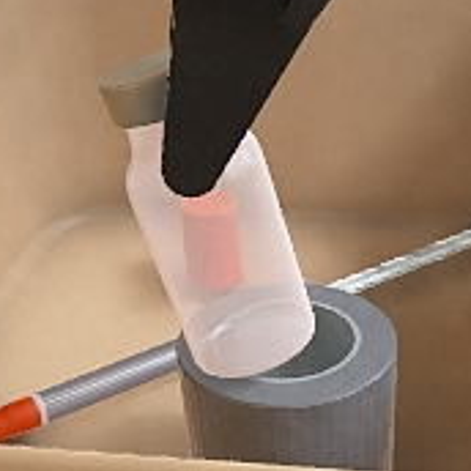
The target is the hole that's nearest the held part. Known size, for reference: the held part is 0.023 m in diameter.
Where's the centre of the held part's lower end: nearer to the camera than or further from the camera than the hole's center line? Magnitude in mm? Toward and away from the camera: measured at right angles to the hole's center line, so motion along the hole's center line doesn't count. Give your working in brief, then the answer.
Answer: Leading end at [256, 345], hole at [286, 338]
Gap along the axis ≈ 2.8 mm
Pushed straight in, it lands at [257, 358]
Its miss has a component of 18.2 px nearer to the camera
Scale that way ≈ 3.0 px/mm
Offset = 18.2 / 3.0 = 6.1 mm
Final answer: 6.1 mm nearer
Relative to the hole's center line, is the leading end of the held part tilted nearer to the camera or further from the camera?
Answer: nearer
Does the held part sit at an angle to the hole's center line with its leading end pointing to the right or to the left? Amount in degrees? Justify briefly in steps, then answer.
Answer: Leading end at [256, 345]
50 mm back along its center line: [159, 73]
If it were straight, that would be at [237, 67]
The difference has a component of 80.2 px to the left
At about 6.59 px/mm, that's 80.2 / 6.59 = 12.2 mm
Its tail end leans asin(12.2 / 50) = 14° that way, so its leading end points to the right
Final answer: 14° right
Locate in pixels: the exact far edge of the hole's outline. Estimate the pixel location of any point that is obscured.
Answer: [283, 302]
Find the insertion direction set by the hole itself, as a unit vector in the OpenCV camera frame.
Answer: [0.05, 0.78, 0.63]
